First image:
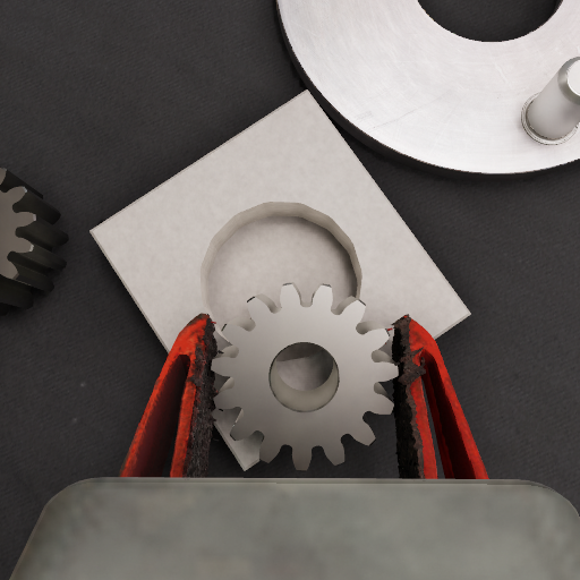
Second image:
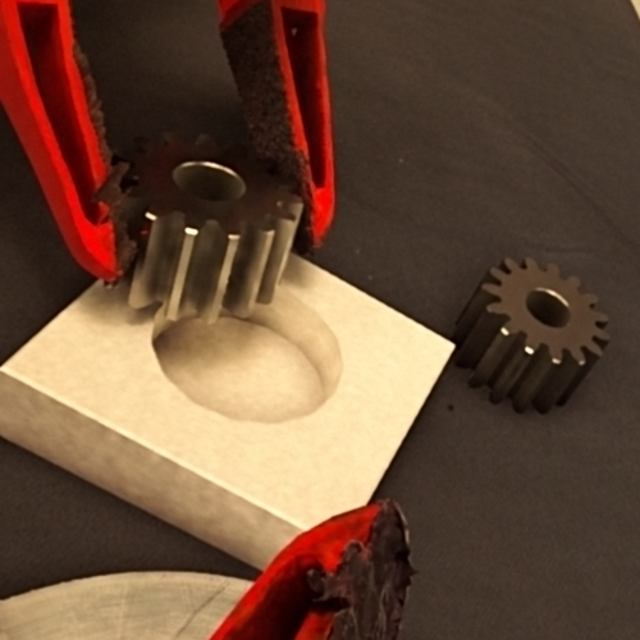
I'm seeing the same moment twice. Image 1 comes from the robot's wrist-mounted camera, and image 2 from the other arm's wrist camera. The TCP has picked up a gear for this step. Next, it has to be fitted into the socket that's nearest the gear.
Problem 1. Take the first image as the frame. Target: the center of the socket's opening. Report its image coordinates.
[280, 279]

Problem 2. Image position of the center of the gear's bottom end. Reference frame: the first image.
[304, 361]

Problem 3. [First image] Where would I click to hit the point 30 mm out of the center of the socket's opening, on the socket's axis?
[276, 258]

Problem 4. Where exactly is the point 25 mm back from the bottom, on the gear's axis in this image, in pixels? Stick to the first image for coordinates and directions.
[304, 377]

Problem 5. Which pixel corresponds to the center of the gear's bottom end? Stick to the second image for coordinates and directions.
[188, 267]

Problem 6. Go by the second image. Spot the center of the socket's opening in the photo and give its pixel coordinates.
[251, 347]

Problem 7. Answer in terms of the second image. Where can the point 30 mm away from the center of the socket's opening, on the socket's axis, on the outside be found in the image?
[290, 263]

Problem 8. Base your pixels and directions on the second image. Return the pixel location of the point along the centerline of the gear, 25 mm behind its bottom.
[209, 182]

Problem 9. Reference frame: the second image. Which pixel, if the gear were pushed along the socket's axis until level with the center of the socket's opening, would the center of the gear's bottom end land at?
[182, 283]

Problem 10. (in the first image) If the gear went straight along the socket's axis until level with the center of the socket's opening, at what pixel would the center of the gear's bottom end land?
[304, 362]

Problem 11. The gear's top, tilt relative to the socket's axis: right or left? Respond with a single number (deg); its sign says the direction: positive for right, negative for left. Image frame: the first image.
-1

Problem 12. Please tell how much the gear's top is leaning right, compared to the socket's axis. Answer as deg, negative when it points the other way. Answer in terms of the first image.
-1

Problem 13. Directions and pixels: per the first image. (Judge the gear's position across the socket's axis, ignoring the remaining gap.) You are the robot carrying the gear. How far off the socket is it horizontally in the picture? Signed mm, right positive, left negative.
+6.6 mm

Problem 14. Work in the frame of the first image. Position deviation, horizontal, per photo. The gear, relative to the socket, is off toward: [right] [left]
Right

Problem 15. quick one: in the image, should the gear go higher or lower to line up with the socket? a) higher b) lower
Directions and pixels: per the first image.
a

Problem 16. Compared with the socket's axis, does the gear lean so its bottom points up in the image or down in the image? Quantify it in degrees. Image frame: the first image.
up, 10 deg

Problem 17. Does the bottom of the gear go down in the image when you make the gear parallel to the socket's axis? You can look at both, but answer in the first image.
yes

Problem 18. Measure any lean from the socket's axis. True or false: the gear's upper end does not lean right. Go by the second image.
true
